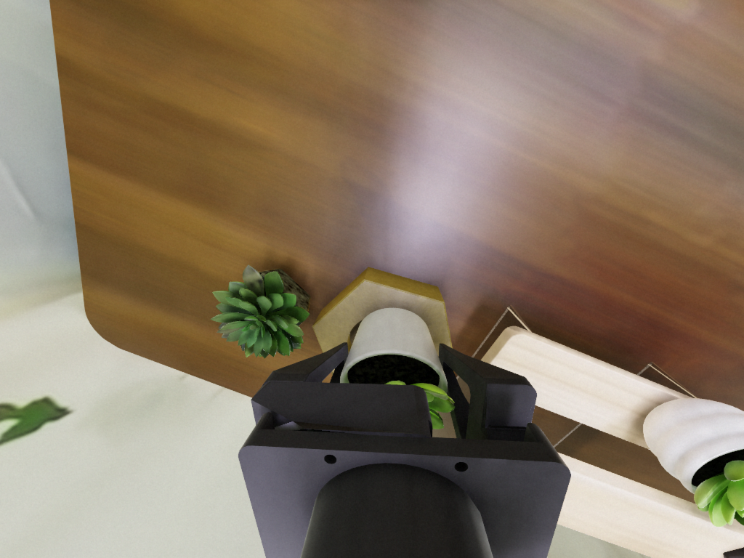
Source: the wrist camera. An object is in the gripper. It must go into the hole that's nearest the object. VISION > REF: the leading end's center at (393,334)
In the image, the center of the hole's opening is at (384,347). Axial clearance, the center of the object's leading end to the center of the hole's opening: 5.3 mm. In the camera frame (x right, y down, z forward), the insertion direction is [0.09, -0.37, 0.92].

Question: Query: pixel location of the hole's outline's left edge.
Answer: (347,344)
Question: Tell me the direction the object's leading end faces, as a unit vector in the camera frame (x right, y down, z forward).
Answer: [0.09, -0.49, 0.87]
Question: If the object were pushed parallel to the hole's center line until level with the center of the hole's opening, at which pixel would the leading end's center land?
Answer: (393,331)
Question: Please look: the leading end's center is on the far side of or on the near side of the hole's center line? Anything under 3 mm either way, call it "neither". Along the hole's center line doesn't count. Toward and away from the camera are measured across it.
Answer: near side
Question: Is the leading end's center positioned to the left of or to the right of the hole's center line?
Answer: right
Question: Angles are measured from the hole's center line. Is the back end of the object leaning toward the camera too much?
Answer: No
